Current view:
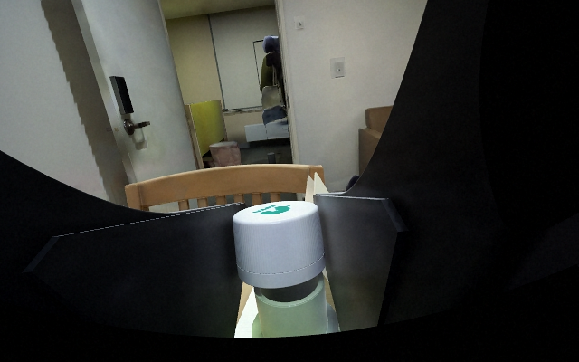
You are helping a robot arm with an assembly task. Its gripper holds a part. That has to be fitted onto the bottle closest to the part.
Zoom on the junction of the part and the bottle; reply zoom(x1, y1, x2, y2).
zoom(250, 200, 400, 350)
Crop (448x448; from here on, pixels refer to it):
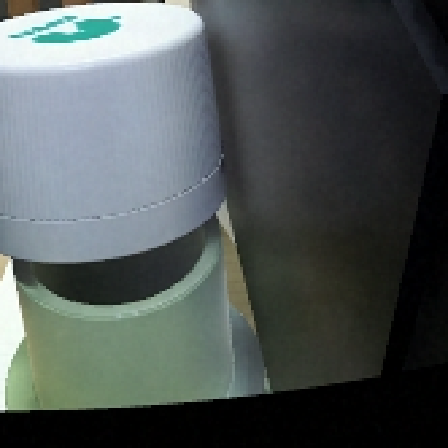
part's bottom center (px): [97, 196]
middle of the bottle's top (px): [116, 238]
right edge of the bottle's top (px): [220, 221]
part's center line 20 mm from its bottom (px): [76, 33]
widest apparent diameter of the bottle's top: 214 px
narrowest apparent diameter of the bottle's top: 140 px
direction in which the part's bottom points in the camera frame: [0.12, 0.99, 0.12]
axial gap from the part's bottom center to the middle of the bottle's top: 0.5 cm
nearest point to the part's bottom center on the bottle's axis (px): [111, 202]

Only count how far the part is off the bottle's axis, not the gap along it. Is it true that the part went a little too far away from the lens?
Yes

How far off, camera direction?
2 mm too far from the camera.

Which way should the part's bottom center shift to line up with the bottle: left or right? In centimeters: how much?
right, 0.2 cm

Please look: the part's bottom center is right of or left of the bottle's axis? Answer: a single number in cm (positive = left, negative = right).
0.2

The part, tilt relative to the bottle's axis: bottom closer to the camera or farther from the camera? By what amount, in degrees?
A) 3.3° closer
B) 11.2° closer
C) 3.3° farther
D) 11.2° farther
B

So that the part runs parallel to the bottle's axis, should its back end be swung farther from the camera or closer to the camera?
closer
